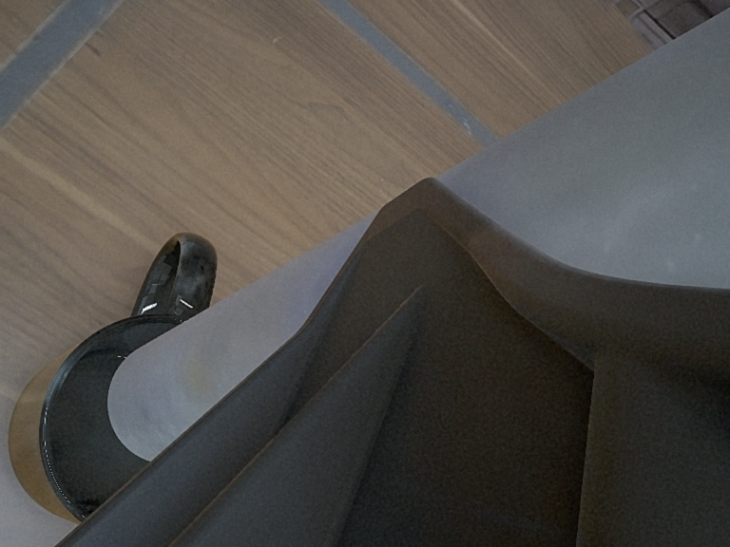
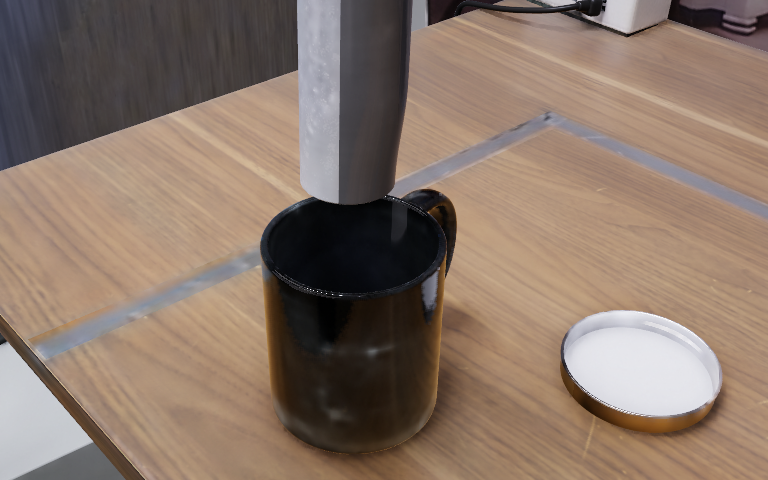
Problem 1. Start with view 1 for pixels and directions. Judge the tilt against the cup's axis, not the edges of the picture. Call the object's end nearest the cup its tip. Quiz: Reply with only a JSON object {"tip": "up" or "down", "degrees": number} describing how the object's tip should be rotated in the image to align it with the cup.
{"tip": "up", "degrees": 2}

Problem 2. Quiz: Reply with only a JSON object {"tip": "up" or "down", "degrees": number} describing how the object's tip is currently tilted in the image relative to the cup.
{"tip": "down", "degrees": 2}

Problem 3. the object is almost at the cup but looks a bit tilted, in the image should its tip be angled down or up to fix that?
its tip should be angled up.

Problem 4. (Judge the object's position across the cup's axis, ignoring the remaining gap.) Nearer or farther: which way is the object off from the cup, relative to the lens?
Nearer

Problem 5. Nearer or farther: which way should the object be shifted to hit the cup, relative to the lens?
Farther

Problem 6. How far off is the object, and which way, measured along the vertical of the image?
8.3 mm toward the top

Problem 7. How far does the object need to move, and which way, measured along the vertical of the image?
8.3 mm toward the bottom

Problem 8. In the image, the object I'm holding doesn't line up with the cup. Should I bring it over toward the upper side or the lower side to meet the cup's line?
lower
